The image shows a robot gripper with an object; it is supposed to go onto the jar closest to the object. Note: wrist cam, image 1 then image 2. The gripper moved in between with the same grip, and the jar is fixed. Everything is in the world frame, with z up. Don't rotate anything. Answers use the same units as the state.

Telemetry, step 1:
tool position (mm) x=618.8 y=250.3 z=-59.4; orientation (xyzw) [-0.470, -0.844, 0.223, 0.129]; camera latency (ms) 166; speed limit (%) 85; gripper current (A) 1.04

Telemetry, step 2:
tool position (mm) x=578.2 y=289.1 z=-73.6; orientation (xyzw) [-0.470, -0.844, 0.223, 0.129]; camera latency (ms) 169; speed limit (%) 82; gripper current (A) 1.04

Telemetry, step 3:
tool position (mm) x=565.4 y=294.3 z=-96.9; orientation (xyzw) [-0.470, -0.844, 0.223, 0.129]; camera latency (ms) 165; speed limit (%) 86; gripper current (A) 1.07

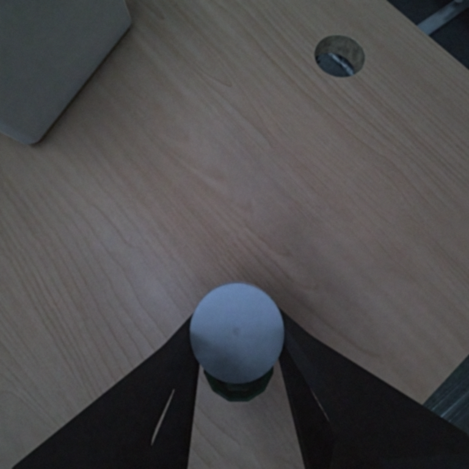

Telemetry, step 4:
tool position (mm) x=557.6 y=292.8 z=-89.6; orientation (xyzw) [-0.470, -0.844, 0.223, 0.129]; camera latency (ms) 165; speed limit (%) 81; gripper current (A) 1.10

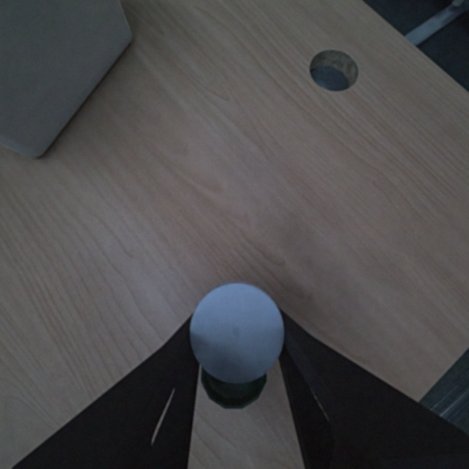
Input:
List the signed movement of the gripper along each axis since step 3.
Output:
x=-7.8 y=-1.5 z=7.3
